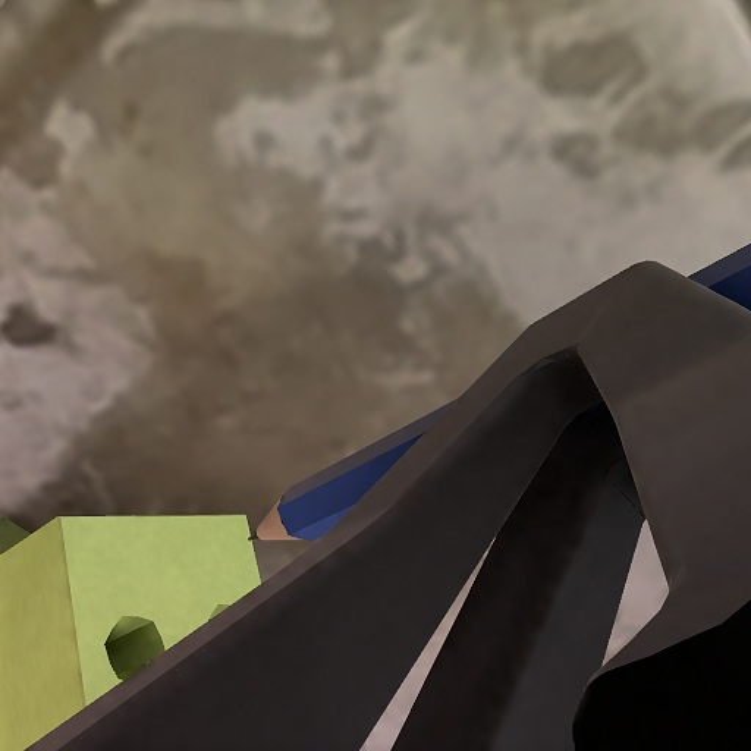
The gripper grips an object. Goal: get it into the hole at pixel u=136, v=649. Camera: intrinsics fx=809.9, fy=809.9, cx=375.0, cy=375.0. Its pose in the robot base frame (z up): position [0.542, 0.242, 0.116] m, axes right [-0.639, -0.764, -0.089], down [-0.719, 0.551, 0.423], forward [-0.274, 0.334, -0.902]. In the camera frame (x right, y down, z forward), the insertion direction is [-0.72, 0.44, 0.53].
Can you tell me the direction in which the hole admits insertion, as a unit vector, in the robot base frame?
[0.00, 0.97, -0.23]
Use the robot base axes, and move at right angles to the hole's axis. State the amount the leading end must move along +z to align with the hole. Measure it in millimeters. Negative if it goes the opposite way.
3
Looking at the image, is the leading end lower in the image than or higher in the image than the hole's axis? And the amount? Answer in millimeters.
higher, 7 mm
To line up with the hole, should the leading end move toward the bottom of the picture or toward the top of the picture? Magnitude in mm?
down, 7 mm
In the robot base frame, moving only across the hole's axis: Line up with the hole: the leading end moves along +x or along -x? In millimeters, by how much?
-x, 6 mm
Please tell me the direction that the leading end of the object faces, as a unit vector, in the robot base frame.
[-0.02, 0.95, -0.31]
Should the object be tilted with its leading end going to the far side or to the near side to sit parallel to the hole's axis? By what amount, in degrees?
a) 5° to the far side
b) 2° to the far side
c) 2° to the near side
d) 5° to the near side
d
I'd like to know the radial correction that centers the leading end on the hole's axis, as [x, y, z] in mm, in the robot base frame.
[-6.4, 0.7, 3.0]
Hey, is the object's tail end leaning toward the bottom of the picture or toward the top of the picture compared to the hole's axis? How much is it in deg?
down, 1°
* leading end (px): (249, 539)
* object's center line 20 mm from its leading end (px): (346, 491)
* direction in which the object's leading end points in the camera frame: [-0.68, 0.41, 0.60]
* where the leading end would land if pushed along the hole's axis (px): (116, 607)
